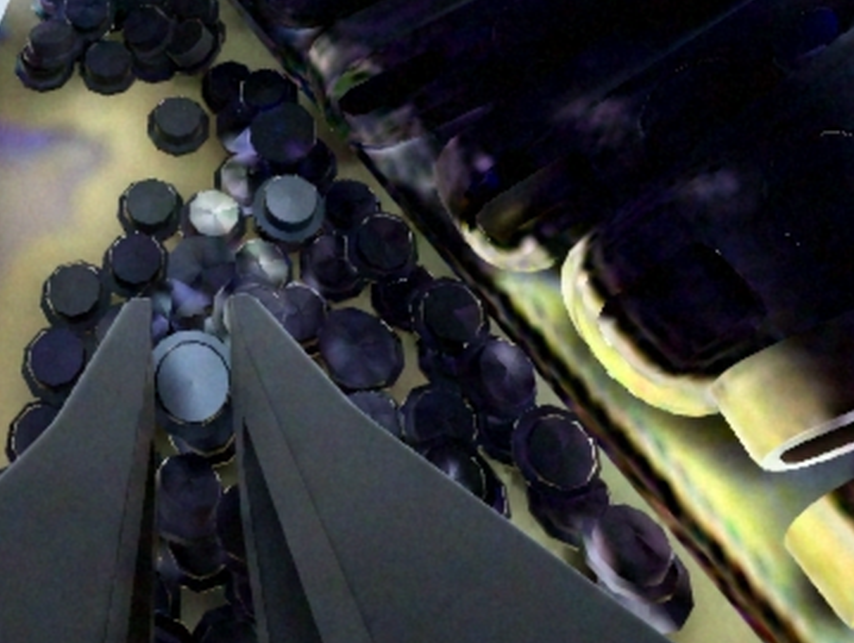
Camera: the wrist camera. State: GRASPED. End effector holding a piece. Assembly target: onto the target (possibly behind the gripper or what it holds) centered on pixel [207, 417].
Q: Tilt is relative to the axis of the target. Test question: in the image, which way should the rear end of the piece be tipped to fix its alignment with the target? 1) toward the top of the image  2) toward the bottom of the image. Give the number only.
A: 1
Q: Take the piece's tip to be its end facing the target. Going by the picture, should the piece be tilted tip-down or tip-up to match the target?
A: tip-down
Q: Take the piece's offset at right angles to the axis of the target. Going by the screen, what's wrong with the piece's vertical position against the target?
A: It's low
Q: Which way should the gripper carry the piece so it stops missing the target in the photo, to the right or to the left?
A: It should carry it to the right.
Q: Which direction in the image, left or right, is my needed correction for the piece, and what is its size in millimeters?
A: Right, 2.7 mm
